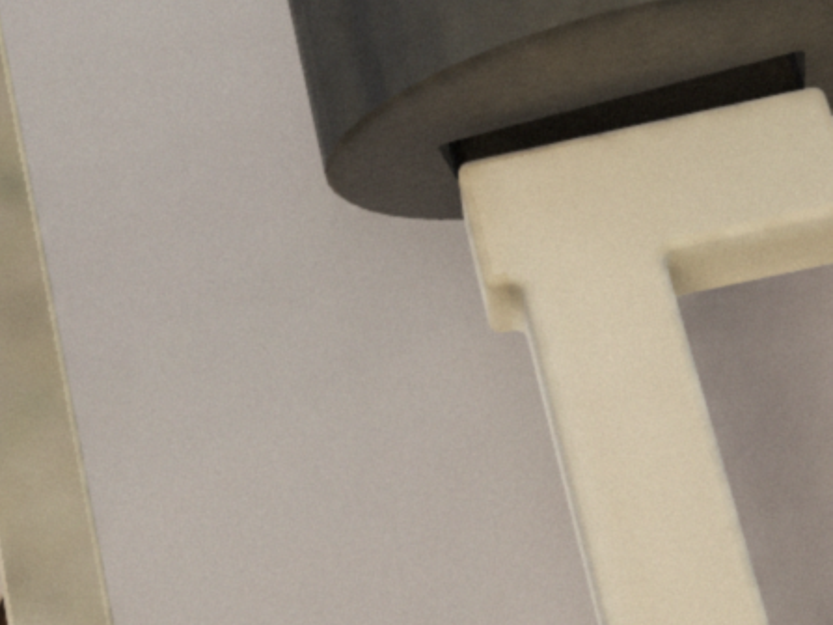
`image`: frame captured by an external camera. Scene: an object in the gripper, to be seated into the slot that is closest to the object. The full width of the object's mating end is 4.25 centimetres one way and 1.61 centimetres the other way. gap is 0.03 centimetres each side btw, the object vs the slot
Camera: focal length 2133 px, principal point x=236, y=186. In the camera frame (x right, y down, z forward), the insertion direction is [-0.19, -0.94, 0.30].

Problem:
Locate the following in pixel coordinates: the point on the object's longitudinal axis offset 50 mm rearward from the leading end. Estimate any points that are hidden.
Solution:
x=752, y=561
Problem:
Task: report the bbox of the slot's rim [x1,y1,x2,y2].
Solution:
[436, 49, 805, 181]
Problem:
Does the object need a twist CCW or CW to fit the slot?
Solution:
It needs a 7.4° twist CCW.
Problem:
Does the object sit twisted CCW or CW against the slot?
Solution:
It sits twisted 7.4° CW.
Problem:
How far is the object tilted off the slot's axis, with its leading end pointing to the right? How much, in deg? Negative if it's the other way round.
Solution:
-0.9
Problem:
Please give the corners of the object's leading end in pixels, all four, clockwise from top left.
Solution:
x=455, y=160, x=823, y=80, x=810, y=142, x=462, y=217
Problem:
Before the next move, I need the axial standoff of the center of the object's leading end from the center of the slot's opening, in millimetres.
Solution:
5 mm
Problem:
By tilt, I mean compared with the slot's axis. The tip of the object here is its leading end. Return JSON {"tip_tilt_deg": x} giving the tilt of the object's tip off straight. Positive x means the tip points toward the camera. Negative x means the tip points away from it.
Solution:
{"tip_tilt_deg": -8.7}
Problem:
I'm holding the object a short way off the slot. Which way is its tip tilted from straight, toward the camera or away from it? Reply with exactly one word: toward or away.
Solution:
away
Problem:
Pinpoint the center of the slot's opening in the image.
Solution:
x=623, y=118
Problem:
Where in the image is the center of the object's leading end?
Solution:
x=636, y=151
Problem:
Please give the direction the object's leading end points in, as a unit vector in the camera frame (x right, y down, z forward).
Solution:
[-0.16, -0.88, 0.44]
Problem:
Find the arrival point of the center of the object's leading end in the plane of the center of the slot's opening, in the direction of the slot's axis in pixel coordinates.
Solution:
x=626, y=112
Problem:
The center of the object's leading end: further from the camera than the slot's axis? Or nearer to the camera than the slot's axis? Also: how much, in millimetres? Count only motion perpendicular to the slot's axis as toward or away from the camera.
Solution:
nearer, 2 mm
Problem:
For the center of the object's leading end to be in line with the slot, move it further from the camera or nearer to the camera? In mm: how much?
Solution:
further, 2 mm
